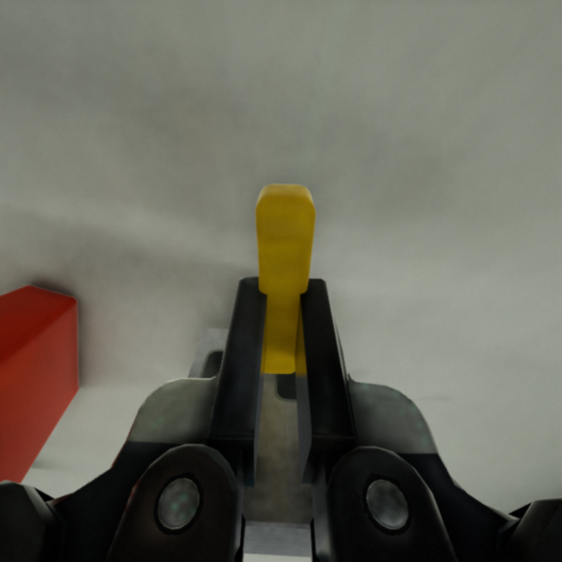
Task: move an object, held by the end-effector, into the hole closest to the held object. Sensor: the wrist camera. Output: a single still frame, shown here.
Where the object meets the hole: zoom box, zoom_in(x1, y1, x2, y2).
zoom_in(170, 230, 410, 470)
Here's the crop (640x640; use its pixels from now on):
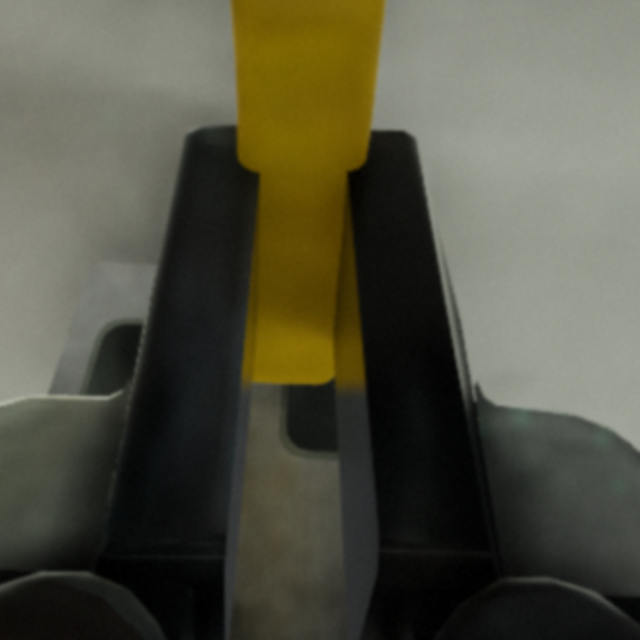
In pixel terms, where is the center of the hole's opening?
x=347, y=390
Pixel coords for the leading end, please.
x=289, y=348
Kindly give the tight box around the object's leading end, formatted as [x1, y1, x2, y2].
[241, 306, 333, 394]
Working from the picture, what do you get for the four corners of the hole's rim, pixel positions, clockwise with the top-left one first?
x=291, y=332, x=400, y=338, x=411, y=456, x=285, y=449
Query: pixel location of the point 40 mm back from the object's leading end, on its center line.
x=301, y=43
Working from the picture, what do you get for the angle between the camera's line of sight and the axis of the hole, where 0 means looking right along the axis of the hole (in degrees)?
32°
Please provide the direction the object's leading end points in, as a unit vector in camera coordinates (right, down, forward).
[-0.03, 0.80, 0.59]
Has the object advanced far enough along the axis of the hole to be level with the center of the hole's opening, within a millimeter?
No
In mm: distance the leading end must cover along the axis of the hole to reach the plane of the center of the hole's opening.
8 mm
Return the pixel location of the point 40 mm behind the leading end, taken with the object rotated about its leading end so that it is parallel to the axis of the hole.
x=309, y=54
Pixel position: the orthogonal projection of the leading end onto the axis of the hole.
x=353, y=350
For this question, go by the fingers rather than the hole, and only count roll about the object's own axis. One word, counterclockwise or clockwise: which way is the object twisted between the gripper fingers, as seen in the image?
clockwise
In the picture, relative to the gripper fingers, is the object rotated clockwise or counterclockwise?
It's rotated clockwise.
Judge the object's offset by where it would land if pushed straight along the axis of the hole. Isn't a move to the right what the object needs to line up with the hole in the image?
Yes
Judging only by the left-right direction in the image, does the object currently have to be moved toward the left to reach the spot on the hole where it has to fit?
No
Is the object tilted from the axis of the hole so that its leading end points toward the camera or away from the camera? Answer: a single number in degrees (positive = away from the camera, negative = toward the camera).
-2
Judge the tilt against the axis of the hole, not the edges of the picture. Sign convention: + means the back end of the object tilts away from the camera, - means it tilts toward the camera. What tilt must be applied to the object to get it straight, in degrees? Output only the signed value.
-2
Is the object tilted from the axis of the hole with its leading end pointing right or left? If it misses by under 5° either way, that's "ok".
ok
